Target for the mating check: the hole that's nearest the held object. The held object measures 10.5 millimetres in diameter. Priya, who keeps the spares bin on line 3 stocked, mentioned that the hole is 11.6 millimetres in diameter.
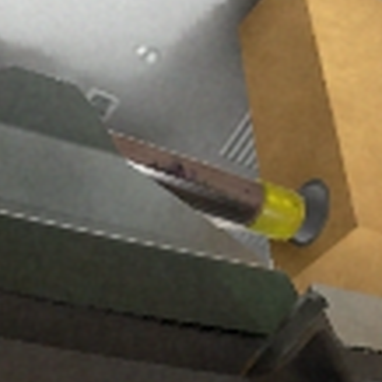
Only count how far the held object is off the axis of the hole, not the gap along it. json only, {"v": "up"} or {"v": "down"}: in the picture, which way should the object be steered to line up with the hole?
{"v": "up"}
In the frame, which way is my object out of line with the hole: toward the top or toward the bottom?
bottom
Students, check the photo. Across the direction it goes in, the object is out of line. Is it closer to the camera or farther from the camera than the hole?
Farther
